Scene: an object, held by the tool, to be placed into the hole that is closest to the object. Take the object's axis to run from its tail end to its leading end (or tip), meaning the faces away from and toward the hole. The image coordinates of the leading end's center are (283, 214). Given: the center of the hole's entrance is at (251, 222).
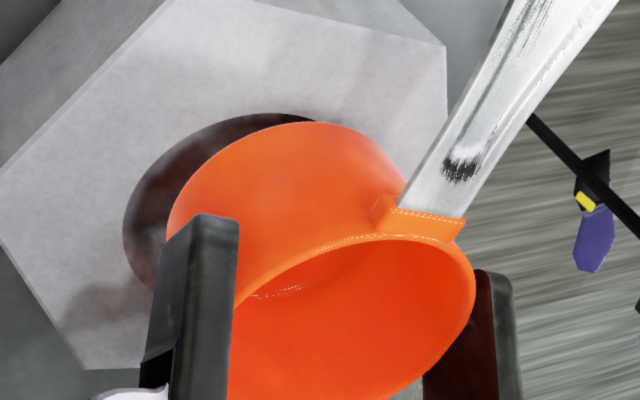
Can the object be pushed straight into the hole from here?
No. Swing the object's tail end 3 deg toward the camera, pivoting on its leading end. Move the object 6.8 mm left. Then slide it straight in.

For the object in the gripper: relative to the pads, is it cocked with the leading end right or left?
Left
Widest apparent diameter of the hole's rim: 254 px
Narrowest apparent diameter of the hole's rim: 186 px
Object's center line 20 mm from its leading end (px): (314, 282)
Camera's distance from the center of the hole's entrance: 14.8 cm
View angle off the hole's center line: 43 deg
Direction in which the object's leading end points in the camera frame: [-0.34, -0.64, 0.69]
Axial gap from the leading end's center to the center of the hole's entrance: 1.9 mm
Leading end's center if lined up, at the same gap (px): (254, 227)
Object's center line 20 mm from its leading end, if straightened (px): (313, 279)
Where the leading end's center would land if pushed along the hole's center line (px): (280, 209)
